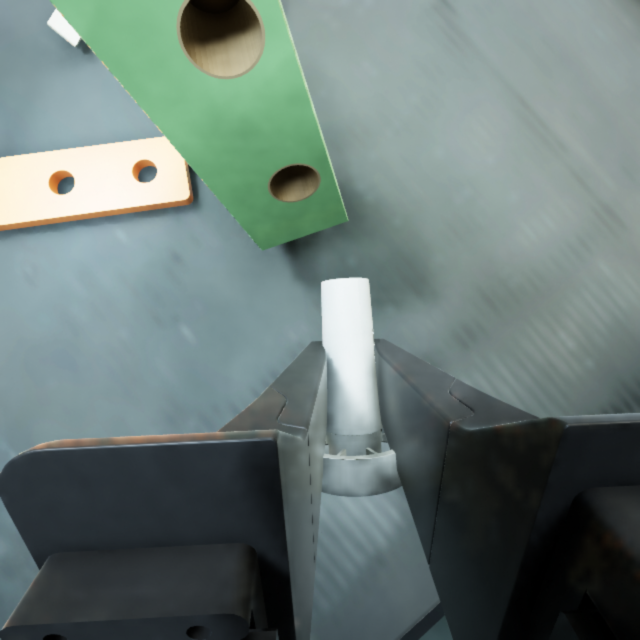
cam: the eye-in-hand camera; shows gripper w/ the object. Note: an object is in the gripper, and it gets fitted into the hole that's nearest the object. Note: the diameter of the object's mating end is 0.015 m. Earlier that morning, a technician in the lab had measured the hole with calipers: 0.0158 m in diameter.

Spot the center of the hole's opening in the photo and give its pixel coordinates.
(294, 184)
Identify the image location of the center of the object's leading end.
(344, 280)
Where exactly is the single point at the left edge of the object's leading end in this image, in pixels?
(320, 282)
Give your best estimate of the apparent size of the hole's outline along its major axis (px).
50
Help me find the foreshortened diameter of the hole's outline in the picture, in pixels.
35
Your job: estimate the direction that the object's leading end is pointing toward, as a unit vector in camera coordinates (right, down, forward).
[-0.06, -1.00, 0.01]
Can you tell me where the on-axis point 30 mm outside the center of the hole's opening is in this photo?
(314, 265)
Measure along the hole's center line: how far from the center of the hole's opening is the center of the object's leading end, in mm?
36.2 mm
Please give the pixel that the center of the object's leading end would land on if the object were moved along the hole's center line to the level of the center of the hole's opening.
(317, 181)
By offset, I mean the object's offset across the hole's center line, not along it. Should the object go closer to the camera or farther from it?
Closer
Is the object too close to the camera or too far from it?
Too far
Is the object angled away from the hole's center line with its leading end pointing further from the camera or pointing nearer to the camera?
Nearer
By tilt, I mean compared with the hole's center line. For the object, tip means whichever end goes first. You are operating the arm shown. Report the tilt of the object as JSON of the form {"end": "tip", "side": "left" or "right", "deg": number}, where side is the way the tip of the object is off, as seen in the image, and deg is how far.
{"end": "tip", "side": "right", "deg": 11}
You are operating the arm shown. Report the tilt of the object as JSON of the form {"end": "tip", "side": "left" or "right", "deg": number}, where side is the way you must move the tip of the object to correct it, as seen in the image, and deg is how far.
{"end": "tip", "side": "left", "deg": 11}
